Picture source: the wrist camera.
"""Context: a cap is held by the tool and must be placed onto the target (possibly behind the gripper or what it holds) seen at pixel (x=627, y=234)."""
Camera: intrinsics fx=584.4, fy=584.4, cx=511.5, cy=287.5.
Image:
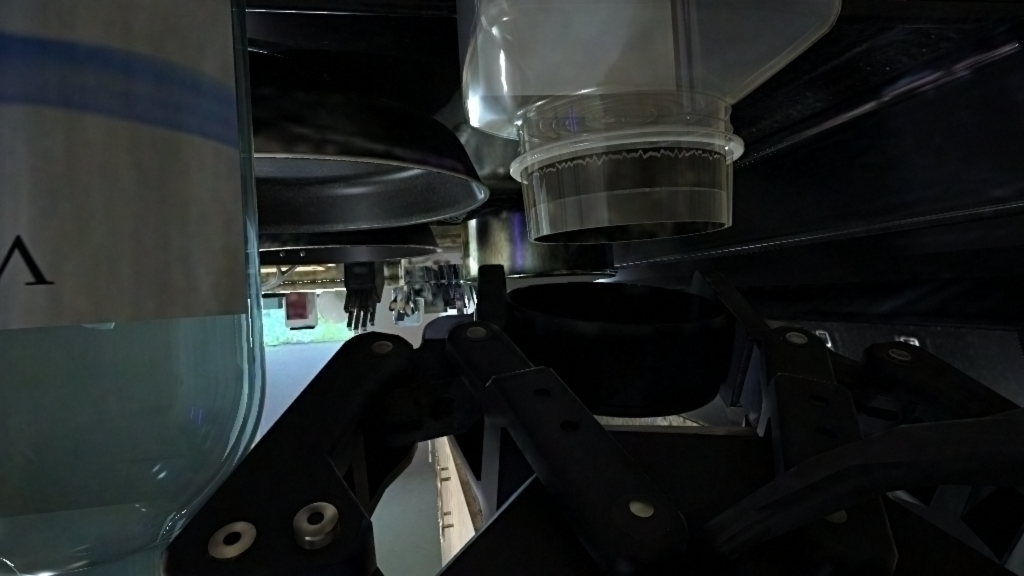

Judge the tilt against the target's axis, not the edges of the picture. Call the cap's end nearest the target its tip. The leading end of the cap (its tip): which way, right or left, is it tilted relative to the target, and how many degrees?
Right, 7.0°
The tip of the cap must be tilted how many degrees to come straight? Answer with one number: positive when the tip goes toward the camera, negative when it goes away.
-9.7°
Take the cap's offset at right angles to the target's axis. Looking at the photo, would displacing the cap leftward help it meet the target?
No
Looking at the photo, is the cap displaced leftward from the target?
Yes
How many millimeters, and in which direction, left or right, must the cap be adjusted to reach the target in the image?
4.7 mm, right
